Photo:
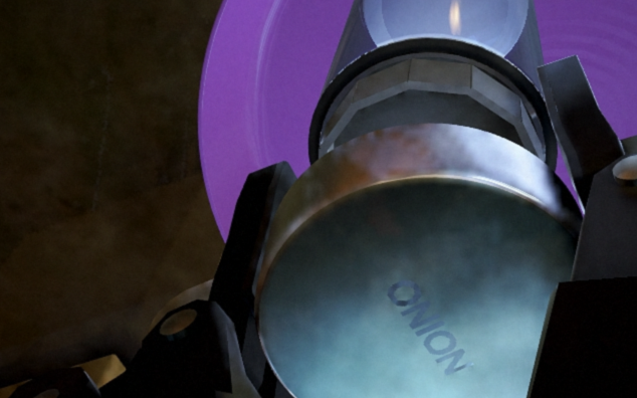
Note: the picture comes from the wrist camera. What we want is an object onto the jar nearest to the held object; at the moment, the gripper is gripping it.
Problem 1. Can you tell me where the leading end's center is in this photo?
[427, 265]

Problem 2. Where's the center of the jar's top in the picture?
[428, 185]

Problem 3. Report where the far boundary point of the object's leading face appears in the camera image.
[416, 386]

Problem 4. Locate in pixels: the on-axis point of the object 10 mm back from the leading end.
[428, 312]

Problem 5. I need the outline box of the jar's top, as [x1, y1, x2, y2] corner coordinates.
[316, 81, 543, 277]

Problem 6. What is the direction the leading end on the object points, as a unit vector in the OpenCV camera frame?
[0.02, -0.49, 0.87]

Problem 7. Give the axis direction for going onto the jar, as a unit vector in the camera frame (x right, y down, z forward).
[0.09, -0.50, 0.86]

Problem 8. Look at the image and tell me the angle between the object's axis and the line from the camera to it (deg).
36°

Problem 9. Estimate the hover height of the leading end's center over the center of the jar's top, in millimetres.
27 mm

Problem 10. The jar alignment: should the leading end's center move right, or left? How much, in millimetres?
Left, 1 mm

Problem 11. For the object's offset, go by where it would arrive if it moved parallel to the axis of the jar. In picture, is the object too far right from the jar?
Yes

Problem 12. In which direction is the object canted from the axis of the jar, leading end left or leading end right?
Left

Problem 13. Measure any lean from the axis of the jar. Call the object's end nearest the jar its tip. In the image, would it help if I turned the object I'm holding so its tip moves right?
Yes

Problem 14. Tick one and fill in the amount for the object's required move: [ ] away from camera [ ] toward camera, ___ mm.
Away from camera, 4 mm
